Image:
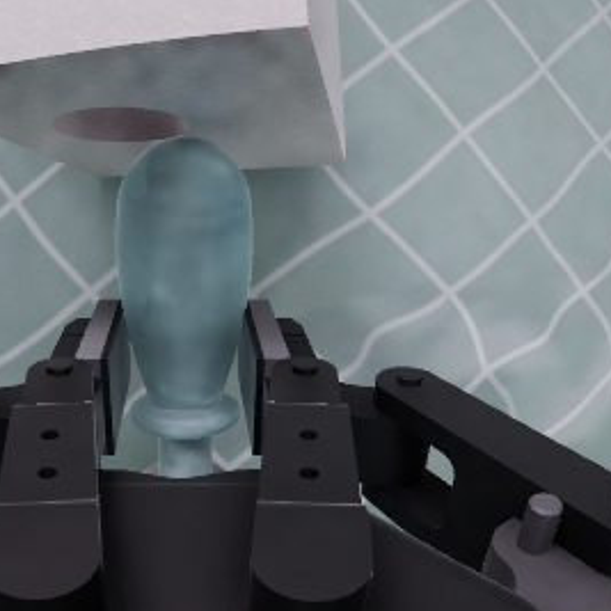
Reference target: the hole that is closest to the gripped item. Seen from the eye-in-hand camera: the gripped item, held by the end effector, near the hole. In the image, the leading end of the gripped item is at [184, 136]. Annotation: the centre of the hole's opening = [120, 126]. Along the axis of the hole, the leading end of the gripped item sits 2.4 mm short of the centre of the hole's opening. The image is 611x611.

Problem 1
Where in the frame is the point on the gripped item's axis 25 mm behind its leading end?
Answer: [184, 244]
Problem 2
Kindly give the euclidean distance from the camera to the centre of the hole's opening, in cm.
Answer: 15.1 cm
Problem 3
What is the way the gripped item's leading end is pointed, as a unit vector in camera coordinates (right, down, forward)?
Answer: [0.00, -1.00, -0.06]
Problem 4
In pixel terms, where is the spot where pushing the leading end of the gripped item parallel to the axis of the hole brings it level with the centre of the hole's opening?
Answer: [184, 126]
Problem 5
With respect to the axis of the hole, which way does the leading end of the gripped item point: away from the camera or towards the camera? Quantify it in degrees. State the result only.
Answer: 9° towards
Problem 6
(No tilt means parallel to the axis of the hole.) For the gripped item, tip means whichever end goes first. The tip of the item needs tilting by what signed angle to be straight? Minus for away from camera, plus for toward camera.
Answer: -9°
